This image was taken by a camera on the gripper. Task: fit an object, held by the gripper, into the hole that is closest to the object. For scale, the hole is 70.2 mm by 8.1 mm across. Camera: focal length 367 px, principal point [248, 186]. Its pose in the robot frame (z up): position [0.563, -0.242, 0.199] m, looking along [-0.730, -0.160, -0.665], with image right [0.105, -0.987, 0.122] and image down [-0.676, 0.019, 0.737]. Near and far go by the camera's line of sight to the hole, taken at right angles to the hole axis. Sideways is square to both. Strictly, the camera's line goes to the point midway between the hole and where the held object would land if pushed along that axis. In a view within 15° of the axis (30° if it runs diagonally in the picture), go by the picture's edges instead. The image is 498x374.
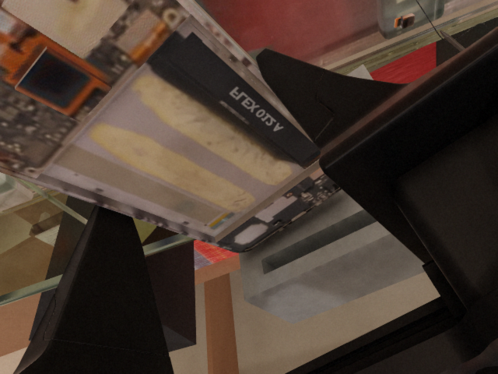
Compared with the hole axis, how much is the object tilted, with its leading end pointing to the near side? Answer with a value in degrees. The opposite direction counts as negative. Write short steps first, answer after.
Leading end at [297, 213]
50 mm back along its center line: [225, 172]
If it were straight, that would be at [228, 153]
The difference has a component of 8.6 px to the near side
At about 1.6 px/mm, that's 8.6 / 1.6 = 5.4 mm
Its tail end leans asin(5.4 / 50) = 6° that way, so its leading end points to the far side
=> -6
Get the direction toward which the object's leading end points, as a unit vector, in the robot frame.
[-0.69, -0.71, -0.15]
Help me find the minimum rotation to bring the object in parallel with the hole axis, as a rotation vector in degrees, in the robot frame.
[-6, 6, -3]
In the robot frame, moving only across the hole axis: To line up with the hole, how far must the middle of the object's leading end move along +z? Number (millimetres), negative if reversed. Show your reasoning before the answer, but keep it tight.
Move toward the bottom of the picture ≈ -1.3 mm, along [-0.60, 0.66, 0.45]
Move to the far side ≈ -14.5 mm, along [-0.30, 0.33, -0.89]
z: -1.3 × 0.45 + -14.5 × -0.89 = 12.3 mm
=> 12.3
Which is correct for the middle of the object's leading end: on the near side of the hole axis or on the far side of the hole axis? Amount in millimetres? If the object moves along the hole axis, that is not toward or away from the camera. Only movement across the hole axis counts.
far side, 14.5 mm
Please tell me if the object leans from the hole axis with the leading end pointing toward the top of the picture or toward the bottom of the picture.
up
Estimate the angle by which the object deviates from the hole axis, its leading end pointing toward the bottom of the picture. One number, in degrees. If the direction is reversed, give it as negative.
-7
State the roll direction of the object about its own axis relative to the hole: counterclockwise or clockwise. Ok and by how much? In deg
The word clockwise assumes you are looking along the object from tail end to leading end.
counterclockwise, 5 deg
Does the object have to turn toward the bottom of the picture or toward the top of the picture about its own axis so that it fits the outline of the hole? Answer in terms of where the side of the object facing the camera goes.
down
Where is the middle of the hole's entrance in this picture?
[327, 235]
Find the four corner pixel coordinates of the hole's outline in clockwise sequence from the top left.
[261, 259], [399, 191], [407, 206], [263, 274]
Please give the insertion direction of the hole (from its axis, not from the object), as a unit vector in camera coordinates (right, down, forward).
[0.59, 0.49, 0.65]
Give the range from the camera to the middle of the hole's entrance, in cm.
16.7 cm
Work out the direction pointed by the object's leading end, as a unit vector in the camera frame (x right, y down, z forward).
[0.61, 0.34, 0.72]
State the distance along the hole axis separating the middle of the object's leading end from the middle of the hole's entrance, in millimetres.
8.3 mm
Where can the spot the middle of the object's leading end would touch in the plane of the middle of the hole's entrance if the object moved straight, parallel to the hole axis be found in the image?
[306, 221]
